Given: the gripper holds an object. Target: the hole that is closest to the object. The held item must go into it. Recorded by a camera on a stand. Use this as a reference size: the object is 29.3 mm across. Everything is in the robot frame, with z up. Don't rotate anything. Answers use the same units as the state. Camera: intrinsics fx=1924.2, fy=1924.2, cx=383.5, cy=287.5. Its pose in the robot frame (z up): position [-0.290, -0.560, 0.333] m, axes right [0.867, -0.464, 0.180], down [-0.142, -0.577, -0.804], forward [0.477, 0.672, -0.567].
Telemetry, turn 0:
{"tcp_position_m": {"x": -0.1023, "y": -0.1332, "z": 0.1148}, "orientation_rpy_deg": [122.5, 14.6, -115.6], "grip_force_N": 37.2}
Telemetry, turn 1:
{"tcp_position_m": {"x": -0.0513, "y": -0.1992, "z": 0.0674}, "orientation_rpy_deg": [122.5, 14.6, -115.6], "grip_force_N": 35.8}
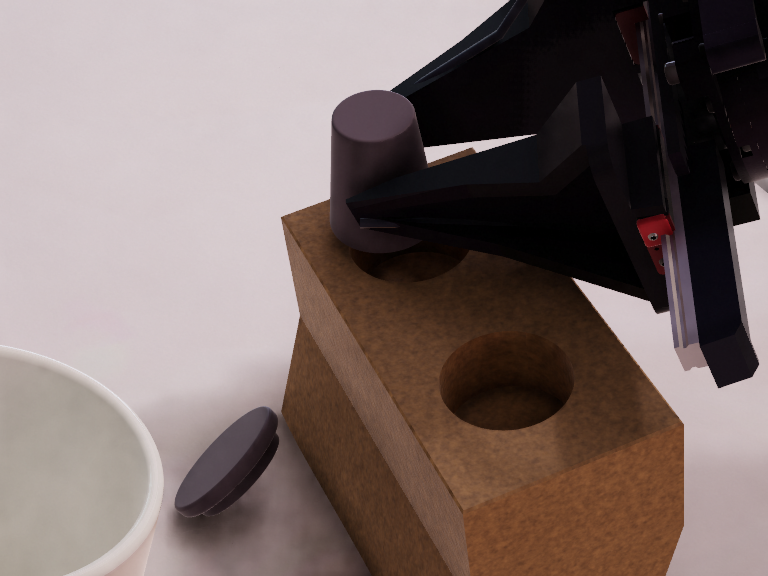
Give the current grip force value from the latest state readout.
35.8 N
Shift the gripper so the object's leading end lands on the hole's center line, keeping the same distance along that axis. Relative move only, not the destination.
{"x": 0.0027, "y": -0.0091, "z": 0.0009}
